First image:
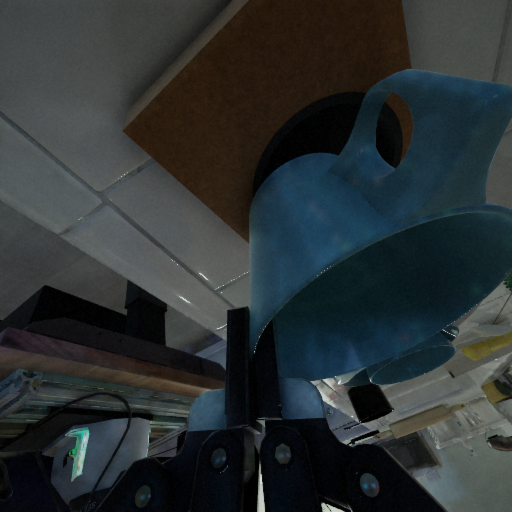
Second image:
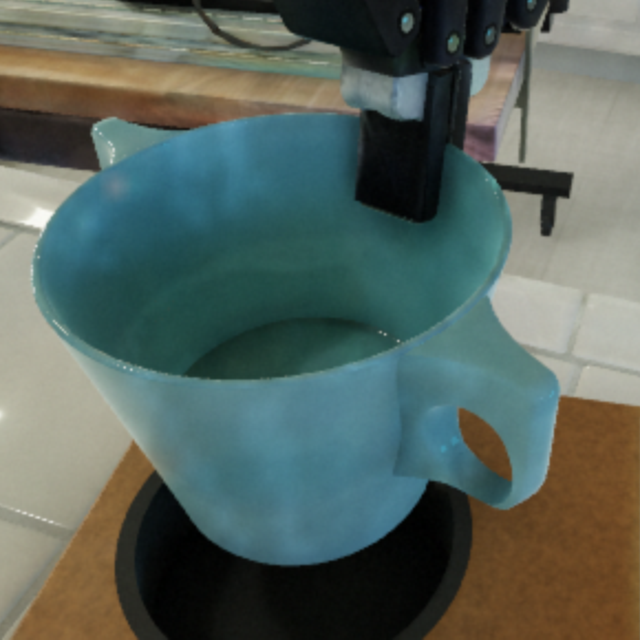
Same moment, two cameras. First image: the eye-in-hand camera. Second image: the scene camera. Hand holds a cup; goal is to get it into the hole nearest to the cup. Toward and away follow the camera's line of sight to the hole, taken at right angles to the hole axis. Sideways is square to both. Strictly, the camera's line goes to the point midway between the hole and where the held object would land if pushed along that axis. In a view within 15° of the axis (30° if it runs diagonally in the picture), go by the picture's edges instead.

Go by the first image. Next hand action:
Shift the cup 17.7 mm to the right and 1.4 mm toward the viewer. Then guide it straight in.
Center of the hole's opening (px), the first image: (328, 182)
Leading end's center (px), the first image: (303, 207)
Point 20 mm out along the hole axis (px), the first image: (347, 203)
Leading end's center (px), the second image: (308, 462)
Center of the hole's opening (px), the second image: (297, 525)
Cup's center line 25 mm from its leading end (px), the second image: (299, 388)
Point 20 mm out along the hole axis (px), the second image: (290, 466)
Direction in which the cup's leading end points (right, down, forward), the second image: [0.01, 0.84, 0.54]
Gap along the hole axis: 1.2 mm
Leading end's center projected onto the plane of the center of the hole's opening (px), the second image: (308, 465)
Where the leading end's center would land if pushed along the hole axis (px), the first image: (302, 206)
